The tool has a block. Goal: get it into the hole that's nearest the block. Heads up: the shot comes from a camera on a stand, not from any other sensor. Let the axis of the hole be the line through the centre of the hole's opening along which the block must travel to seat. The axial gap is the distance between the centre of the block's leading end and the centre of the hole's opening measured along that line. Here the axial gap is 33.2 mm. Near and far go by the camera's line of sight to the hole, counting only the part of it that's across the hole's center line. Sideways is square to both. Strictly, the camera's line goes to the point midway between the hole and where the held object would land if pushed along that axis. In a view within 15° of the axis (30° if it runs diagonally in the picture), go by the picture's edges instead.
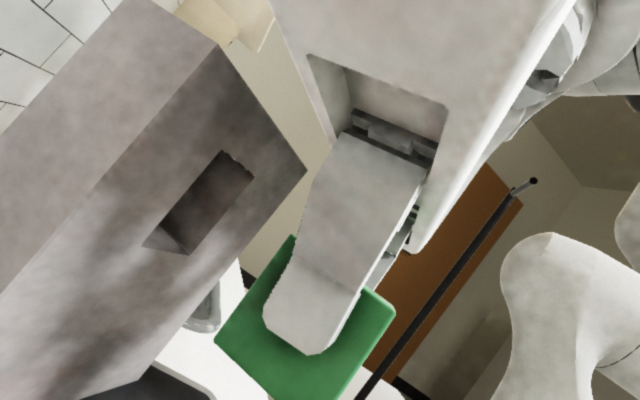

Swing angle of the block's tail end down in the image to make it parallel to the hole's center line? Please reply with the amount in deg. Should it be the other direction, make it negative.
3
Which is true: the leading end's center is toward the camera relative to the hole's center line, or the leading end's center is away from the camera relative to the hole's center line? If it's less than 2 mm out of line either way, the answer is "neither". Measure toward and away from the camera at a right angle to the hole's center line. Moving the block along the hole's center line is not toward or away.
away
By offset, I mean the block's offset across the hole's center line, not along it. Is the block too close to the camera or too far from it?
Too far
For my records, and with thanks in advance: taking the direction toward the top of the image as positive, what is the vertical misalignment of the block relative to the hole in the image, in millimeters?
-5 mm
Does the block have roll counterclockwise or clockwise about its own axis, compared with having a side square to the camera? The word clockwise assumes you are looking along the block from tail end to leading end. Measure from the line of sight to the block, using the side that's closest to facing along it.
counterclockwise
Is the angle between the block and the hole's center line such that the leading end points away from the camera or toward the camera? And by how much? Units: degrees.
toward, 2°
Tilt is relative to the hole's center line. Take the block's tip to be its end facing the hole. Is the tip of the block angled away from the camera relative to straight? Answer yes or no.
no
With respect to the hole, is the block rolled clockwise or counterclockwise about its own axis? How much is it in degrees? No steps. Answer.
0°
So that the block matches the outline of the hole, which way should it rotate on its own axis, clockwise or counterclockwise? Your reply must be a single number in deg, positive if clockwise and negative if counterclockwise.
0
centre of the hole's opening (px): [204, 207]
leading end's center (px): [265, 285]
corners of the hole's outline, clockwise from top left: [222, 148], [255, 176], [189, 255], [139, 246]
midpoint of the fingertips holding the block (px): [309, 333]
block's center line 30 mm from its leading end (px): [340, 347]
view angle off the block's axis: 75°
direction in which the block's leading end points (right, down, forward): [-0.79, -0.55, 0.28]
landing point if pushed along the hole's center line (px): [199, 224]
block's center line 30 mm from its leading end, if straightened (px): [337, 351]
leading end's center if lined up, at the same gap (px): [273, 268]
